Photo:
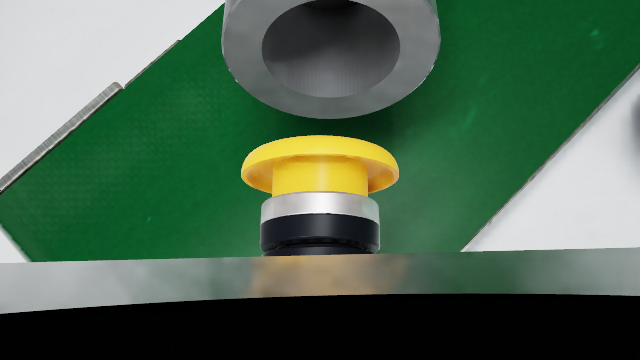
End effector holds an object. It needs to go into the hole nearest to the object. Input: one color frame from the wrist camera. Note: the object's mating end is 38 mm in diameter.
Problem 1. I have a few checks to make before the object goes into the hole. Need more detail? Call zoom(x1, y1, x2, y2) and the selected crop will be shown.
zoom(140, 0, 500, 360)
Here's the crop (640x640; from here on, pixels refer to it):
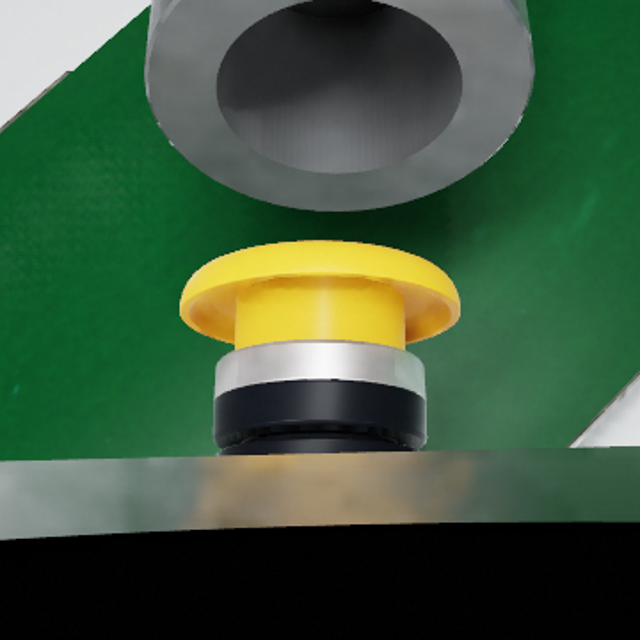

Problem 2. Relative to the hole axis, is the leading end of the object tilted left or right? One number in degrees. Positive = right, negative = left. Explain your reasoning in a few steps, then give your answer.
Leading end at (319, 278)
20 mm back along its center line: (320, 420)
If it were straight, that would be at (320, 406)
The difference has a component of 1.1 px left
At about 7.68 px/mm, that's 1.1 / 7.68 = 0.1 mm
Its back end leans asin(0.1 / 20) = 0° that way
Answer: 0

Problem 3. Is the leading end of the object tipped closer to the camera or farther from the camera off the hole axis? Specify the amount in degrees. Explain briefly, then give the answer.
If it were straight, the object would be seen about 55° from end-on
It's seen about 71° from end-on
Its back end leans 71 - 55 = 16° farther from the camera, so its leading end points closer to the camera
Answer: closer, 16°

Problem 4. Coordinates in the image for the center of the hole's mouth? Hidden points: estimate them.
(339, 93)

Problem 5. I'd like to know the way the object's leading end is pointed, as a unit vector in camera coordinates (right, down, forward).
[0.00, -0.96, 0.30]

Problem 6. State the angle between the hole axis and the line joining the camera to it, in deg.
46°

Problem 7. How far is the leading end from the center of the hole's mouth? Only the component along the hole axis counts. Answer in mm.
37.6 mm

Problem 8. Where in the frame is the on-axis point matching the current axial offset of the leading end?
(342, 290)

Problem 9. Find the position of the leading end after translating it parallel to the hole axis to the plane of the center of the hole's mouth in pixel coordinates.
(318, 79)
